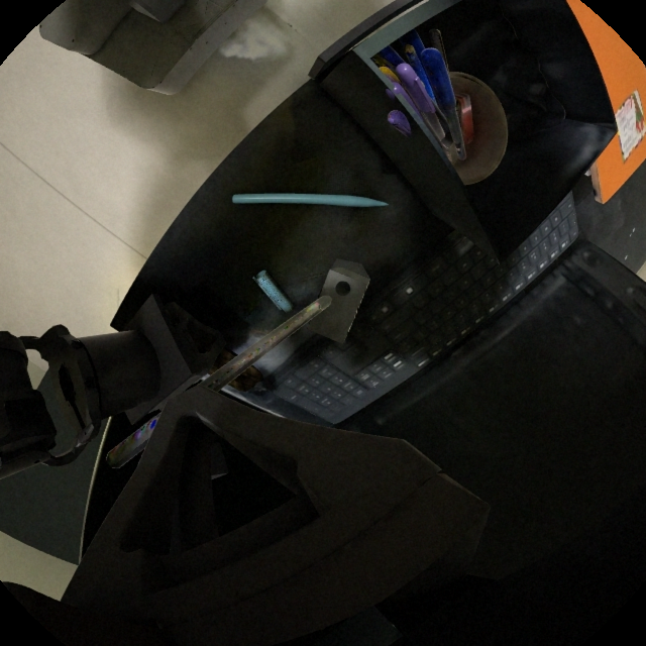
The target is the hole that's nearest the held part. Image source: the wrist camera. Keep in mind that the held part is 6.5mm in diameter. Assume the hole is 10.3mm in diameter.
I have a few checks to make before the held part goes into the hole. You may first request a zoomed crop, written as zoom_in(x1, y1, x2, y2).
zoom_in(280, 230, 390, 340)
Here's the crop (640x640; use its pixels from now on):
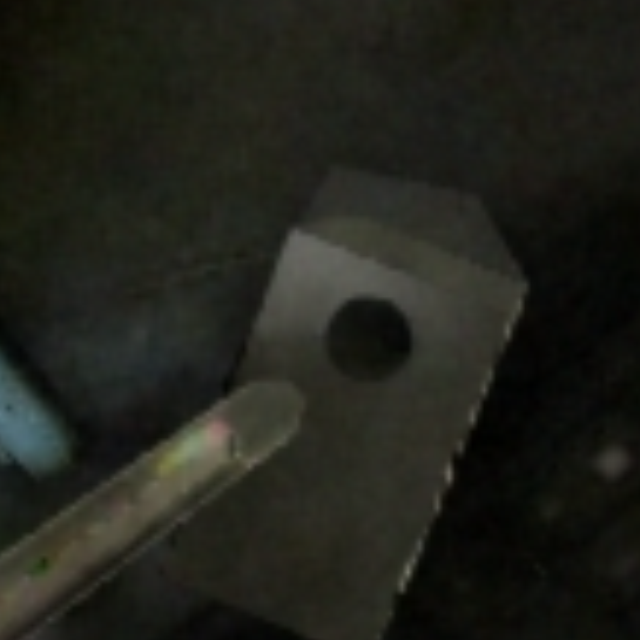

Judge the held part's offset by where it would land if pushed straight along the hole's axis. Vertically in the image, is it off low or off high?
Low

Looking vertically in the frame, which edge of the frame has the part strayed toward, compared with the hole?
The bottom edge

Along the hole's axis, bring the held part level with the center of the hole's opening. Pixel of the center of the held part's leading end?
[337, 360]

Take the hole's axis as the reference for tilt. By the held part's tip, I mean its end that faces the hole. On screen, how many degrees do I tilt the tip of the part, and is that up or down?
15°, down

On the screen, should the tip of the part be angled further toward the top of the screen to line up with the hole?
No

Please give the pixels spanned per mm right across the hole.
8.3

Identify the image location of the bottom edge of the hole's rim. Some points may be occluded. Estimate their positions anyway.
[368, 383]

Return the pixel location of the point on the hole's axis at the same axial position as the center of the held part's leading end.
[320, 375]

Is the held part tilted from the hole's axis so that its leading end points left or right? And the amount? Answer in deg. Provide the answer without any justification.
Right, 20°

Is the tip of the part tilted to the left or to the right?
The tip is tilted to the right.

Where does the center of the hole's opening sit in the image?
[368, 339]

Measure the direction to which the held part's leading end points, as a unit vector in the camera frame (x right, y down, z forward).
[0.52, -0.43, 0.74]

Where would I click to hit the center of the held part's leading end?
[282, 401]

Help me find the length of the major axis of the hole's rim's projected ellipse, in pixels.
89 px

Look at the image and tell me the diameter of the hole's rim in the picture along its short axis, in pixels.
85 px
